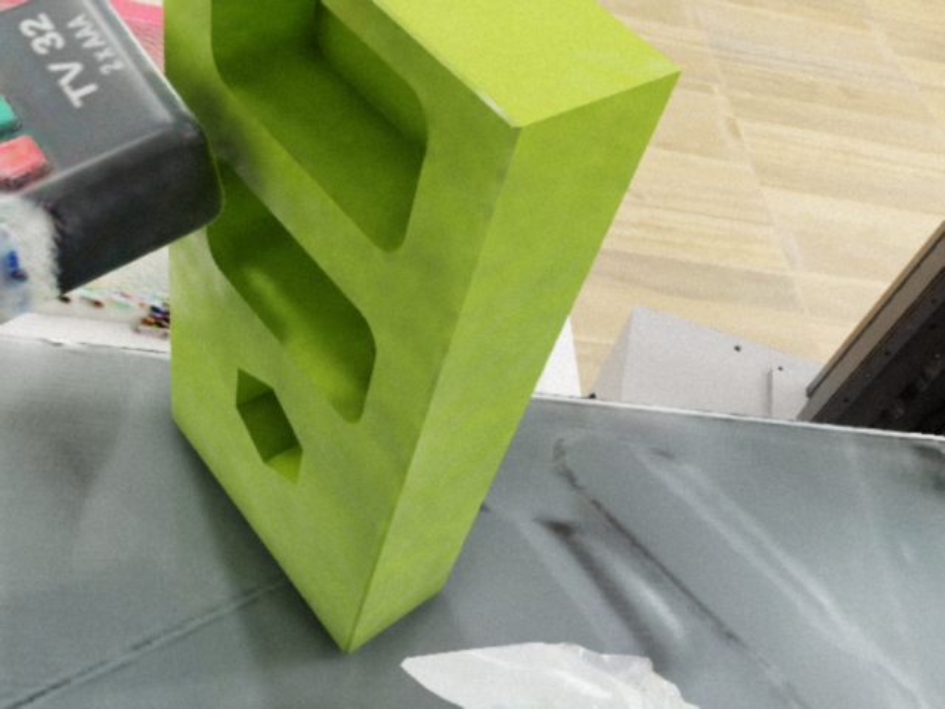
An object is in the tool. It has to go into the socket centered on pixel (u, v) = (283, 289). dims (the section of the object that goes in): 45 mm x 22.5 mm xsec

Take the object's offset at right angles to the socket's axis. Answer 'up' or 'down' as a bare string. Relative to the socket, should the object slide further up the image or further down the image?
down

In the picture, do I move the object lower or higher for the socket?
Move it lower in the picture.

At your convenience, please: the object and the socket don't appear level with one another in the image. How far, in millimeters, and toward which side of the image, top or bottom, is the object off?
Toward the top, 36.8 mm

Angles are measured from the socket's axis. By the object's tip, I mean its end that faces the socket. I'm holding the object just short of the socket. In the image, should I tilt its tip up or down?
Down

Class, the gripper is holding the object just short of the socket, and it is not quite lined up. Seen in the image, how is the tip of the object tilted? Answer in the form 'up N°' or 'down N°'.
up 6.8°

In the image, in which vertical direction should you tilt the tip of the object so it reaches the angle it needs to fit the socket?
Down

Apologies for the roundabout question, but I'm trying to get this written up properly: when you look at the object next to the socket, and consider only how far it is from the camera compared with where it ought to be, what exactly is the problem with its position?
It's too far from the camera

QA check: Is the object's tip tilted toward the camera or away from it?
The tip is tilted 13.4° toward the camera.

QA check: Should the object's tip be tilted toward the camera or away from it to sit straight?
The tip should be tilted 13.4° away from the camera.

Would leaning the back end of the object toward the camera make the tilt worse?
No
